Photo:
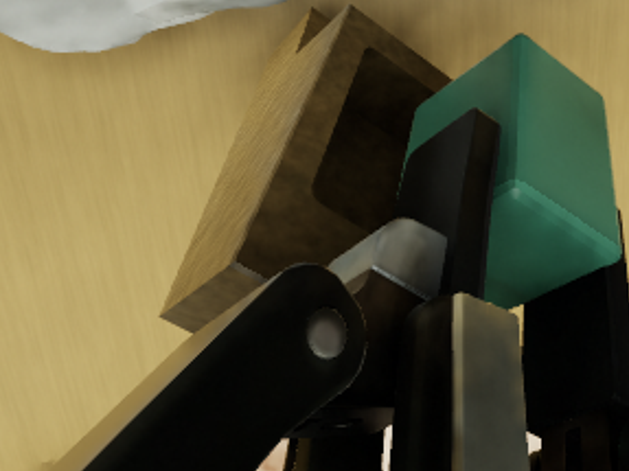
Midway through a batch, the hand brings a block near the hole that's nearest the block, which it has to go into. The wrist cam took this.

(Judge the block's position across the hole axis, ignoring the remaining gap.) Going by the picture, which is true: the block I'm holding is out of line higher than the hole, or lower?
lower

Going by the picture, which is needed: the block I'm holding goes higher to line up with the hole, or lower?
higher

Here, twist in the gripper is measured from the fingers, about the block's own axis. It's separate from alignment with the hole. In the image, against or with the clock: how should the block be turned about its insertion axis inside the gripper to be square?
with the clock

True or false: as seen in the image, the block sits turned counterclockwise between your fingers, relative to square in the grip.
True

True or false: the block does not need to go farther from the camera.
True

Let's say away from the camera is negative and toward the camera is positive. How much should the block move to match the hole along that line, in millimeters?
+2 mm

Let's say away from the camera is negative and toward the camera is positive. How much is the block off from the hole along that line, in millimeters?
-2 mm

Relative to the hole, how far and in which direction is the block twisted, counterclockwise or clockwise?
It's twisted 2.3° counterclockwise.

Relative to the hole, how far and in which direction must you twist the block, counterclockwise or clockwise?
Twist it 2.3° clockwise.
